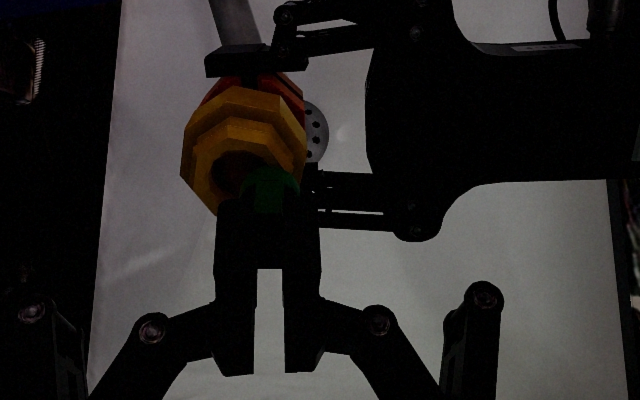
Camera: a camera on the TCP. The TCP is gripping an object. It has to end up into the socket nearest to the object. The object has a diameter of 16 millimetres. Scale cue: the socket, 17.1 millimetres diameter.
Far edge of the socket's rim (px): (236, 209)

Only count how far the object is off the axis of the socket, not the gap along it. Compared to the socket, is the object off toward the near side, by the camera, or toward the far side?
Toward the far side, 1.0 mm.

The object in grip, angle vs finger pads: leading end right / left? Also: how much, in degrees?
Right, 0.3°
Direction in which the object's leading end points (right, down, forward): [-0.08, -0.46, 0.88]
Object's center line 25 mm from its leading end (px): (268, 237)
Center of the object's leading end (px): (270, 189)
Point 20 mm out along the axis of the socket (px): (232, 218)
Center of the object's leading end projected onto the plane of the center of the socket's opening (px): (270, 189)

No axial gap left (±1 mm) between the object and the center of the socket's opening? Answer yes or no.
Yes
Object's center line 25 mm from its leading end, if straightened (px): (266, 237)
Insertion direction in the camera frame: [-0.06, -0.47, 0.88]

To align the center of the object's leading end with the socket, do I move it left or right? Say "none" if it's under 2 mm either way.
Left

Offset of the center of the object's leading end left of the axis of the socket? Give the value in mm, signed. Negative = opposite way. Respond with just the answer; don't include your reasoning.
-8.6
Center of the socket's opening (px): (239, 181)
